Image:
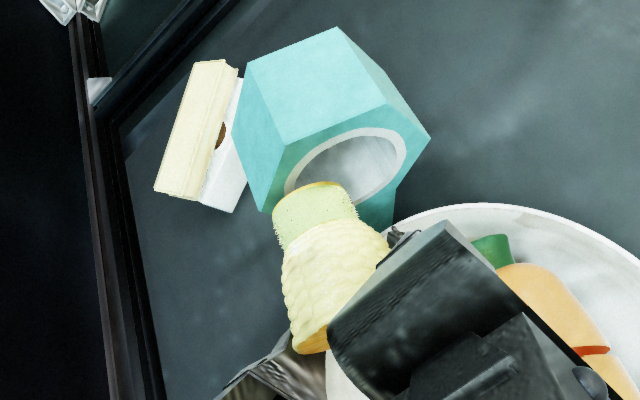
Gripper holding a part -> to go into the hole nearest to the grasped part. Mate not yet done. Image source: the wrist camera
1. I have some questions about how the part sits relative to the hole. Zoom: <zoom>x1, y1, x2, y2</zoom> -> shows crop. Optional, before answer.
<zoom>180, 40, 500, 360</zoom>
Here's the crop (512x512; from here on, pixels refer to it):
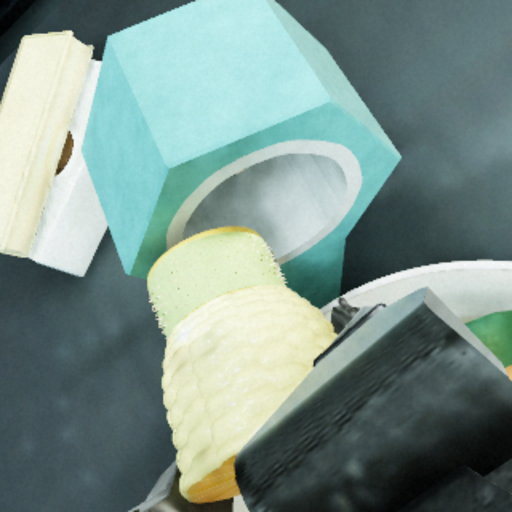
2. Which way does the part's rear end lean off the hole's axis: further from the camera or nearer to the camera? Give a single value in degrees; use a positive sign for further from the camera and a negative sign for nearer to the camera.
3
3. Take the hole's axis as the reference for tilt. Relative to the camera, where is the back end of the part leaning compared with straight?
Away from the camera
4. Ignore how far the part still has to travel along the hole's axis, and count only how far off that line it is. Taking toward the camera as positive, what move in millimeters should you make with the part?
2.5 mm
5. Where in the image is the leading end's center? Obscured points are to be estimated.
(205,263)
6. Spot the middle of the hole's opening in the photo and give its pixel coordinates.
(266,216)
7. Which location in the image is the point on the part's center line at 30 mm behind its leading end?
(265,398)
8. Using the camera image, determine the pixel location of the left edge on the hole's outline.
(186,255)
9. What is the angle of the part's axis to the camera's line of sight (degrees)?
62°
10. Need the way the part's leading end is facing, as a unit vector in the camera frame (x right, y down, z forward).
[-0.37, -0.80, 0.47]
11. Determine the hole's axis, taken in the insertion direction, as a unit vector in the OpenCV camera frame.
[-0.36, -0.78, 0.51]
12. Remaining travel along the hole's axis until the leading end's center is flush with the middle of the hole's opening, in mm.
2.0 mm
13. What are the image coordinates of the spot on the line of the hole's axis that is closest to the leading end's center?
(270,224)
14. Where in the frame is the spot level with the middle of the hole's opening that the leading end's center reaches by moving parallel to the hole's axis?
(201,255)
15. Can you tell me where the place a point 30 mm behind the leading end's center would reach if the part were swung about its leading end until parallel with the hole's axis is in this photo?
(264,396)
